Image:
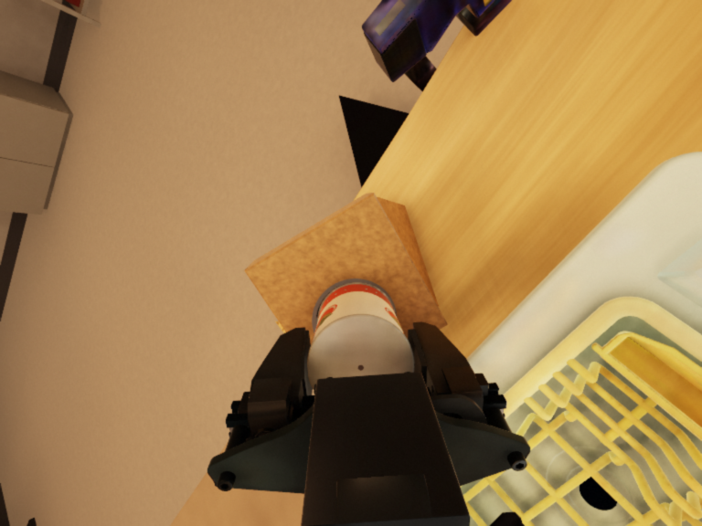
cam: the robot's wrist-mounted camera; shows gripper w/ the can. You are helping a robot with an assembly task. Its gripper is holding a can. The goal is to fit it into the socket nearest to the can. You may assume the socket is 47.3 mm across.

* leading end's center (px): (356, 320)
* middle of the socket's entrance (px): (354, 320)
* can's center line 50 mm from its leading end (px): (359, 357)
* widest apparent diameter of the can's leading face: 79 px
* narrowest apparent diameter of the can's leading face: 74 px
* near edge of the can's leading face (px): (345, 284)
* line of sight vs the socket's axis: 20.1 degrees
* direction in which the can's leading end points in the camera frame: [-0.01, -0.18, 0.98]
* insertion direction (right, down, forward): [-0.09, -0.18, 0.98]
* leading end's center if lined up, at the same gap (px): (356, 325)
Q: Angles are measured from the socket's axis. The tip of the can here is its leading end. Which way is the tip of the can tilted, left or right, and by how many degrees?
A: Right, 4.4 degrees
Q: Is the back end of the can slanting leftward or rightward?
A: It slants leftward.
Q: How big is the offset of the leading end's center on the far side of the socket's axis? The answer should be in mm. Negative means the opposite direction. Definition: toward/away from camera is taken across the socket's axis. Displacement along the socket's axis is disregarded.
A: -3
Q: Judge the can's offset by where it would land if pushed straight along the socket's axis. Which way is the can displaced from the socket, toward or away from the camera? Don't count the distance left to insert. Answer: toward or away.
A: toward
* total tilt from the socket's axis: 4.6 degrees
